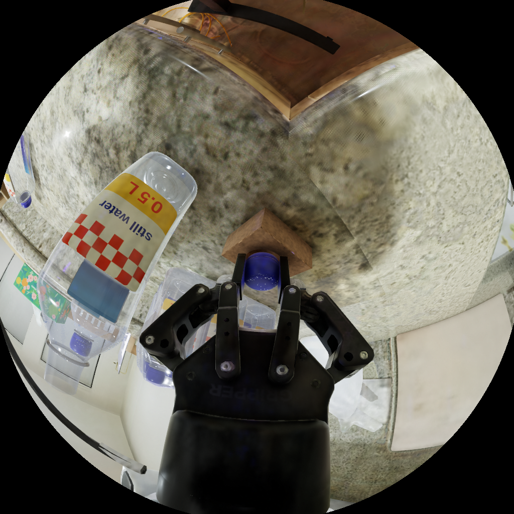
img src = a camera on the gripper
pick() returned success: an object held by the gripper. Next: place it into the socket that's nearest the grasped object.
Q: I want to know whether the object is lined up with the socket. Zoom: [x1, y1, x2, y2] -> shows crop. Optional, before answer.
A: [200, 210, 300, 310]
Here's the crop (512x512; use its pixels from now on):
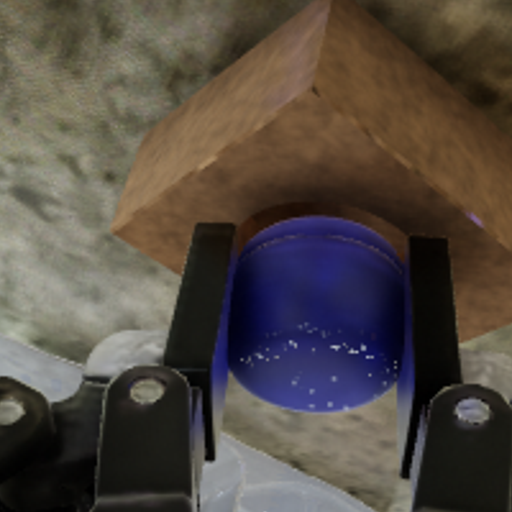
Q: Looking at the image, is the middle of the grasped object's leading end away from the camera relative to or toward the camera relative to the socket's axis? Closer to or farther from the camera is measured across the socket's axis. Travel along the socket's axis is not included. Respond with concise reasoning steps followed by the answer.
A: Leading end at x=320, y=265, socket at x=327, y=266
Gap along the axis ≈ 4.8 mm
Pushed straight in, it lands at x=324, y=243
Its miss has a component of 21.8 px toward the camera
Scale that way ≈ 3.27 px/mm
Offset = 21.8 / 3.27 = 6.7 mm
So: Toward
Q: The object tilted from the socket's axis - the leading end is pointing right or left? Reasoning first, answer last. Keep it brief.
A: Leading end at x=320, y=265
20 mm back along its center line: x=314, y=362
If it were straight, that would be at x=302, y=362
The difference has a component of 11.4 px right
At about 6.11 px/mm, that's 11.4 / 6.11 = 1.9 mm
Its rear end leans asin(1.9 / 20) = 5° that way, so its leading end points left
So: Left
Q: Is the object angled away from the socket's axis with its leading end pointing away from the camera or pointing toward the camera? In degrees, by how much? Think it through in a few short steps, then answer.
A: Leading end at x=320, y=265
20 mm back along its center line: x=314, y=362
If it were straight, that would be at x=302, y=362
The difference has a component of 1.3 px toward the camera
At about 3.03 px/mm, that's 1.3 / 3.03 = 0.4 mm
Its rear end leans asin(0.4 / 20) = 1° that way, so its leading end points away from the camera
So: 1° away
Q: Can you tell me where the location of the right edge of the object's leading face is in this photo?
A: x=401, y=273
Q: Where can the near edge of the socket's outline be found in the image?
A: x=338, y=203
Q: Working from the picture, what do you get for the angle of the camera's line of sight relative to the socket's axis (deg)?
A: 54
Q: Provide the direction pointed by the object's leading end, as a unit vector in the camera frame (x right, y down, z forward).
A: [0.07, -0.78, 0.62]
